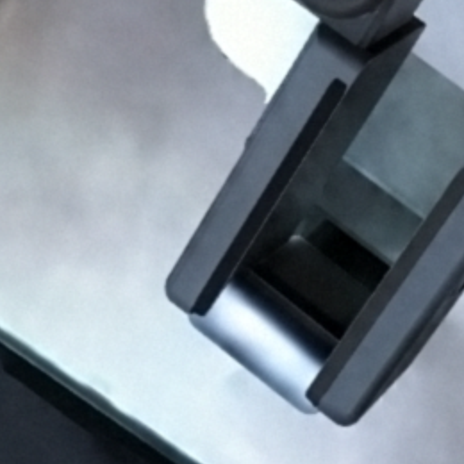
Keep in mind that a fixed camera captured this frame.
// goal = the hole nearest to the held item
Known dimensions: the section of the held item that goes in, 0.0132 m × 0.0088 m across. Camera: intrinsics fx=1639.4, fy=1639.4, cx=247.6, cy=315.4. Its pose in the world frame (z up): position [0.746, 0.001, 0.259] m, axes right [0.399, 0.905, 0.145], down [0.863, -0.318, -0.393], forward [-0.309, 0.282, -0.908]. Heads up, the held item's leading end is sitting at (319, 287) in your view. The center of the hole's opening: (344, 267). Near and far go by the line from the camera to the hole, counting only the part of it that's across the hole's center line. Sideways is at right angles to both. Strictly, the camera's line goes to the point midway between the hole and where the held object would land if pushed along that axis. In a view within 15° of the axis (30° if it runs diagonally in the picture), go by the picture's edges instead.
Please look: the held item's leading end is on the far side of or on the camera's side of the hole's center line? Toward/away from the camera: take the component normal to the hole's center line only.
Camera's side
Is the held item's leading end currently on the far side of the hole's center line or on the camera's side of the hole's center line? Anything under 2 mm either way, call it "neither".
Camera's side
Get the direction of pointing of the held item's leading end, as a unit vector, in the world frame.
[-0.40, 0.62, -0.68]
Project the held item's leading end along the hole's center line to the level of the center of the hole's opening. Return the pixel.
(358, 244)
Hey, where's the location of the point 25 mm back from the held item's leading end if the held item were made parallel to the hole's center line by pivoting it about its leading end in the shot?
(217, 398)
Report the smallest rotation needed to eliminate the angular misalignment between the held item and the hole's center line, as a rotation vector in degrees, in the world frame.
[19, 10, -2]
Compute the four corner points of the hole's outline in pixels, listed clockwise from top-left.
(315, 209), (405, 277), (372, 324), (285, 258)
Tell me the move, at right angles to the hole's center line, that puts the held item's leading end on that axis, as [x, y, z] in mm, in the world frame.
[0.8, -1.5, -4.4]
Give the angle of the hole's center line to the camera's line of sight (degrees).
42.4°
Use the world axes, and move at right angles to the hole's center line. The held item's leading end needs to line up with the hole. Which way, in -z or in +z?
-z
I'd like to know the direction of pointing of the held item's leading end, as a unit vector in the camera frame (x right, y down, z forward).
[0.30, -0.27, 0.91]
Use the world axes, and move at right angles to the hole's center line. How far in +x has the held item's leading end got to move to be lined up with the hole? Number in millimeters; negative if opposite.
0.8
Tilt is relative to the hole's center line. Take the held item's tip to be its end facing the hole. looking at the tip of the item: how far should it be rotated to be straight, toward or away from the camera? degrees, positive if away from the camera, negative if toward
-22.0°
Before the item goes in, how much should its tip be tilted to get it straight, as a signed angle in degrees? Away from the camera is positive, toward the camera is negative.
-22.0°
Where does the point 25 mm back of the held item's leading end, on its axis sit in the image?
(259, 345)
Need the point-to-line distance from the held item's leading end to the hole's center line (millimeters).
4.7 mm
